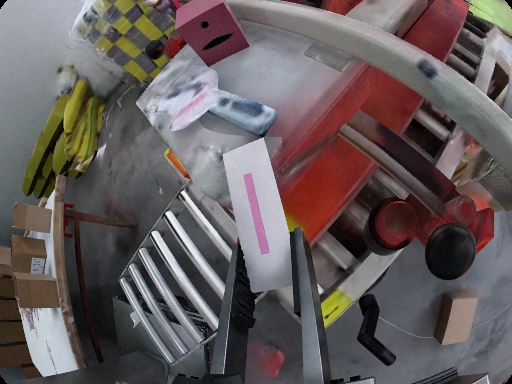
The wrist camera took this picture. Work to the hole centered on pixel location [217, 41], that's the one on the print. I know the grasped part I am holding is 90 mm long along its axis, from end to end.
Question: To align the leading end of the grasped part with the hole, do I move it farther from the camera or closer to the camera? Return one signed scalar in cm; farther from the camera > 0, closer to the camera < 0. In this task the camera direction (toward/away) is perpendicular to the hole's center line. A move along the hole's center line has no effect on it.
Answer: -0.92
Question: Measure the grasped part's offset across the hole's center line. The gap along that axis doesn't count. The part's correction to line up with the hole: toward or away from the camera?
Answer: Toward
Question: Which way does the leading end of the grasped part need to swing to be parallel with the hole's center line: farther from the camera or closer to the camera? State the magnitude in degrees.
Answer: Farther, 1°
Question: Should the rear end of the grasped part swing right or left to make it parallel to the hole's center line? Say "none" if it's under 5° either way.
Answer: none
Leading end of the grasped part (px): (242, 146)
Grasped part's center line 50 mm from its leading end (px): (259, 221)
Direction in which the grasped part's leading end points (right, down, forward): [-0.22, -0.93, 0.29]
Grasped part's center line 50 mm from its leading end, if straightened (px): (260, 220)
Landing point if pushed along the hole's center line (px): (218, 48)
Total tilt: 1°
